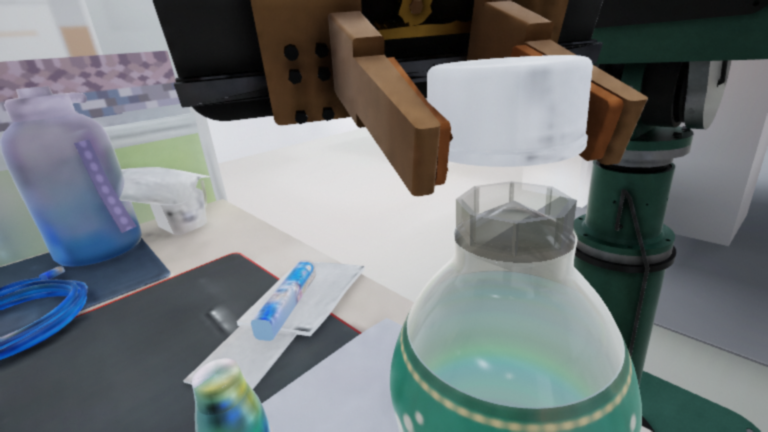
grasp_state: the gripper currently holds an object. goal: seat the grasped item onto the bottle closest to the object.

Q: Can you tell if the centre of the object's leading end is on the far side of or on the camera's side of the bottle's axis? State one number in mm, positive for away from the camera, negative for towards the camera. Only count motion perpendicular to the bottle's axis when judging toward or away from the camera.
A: -3.4
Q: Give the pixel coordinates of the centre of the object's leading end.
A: (501, 146)
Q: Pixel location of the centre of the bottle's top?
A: (514, 199)
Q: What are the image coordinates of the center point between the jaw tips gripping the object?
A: (529, 145)
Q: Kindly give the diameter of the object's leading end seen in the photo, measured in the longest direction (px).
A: 160
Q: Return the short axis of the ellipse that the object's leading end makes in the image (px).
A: 38
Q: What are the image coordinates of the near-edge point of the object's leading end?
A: (499, 168)
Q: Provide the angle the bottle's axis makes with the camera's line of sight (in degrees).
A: 68.8
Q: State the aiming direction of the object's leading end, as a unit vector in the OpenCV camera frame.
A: [0.07, 0.92, 0.39]
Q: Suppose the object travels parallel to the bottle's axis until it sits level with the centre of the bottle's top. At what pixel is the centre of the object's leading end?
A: (499, 205)
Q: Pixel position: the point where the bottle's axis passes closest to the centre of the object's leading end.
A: (516, 141)
